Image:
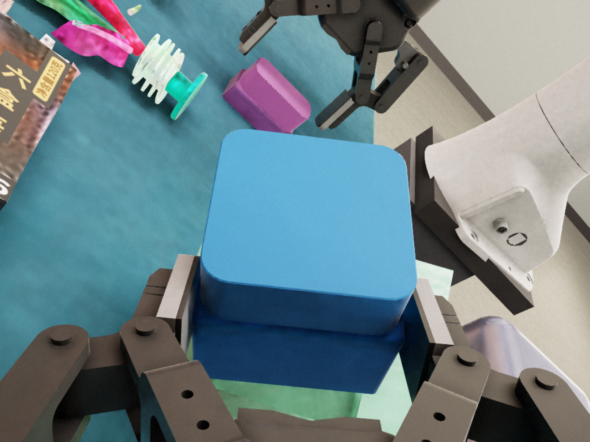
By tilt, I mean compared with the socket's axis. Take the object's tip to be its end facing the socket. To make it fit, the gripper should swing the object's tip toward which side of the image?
Right
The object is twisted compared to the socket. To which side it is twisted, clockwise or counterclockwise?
Counterclockwise
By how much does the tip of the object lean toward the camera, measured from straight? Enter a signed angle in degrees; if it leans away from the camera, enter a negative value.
12°
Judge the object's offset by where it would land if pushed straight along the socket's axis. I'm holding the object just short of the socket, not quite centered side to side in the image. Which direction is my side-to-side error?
Leftward.
